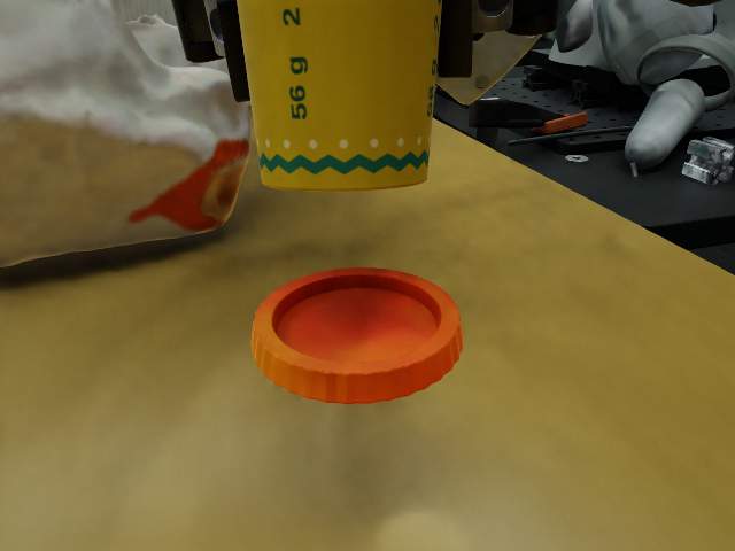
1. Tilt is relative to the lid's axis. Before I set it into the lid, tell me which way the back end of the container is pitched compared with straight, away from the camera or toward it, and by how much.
Away from the camera by 12°

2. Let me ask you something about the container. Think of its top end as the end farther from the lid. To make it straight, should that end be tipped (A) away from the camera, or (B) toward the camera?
B

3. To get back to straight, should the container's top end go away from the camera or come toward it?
Toward

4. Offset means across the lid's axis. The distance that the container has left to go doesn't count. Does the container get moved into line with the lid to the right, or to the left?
right

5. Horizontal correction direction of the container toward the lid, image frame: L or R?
R
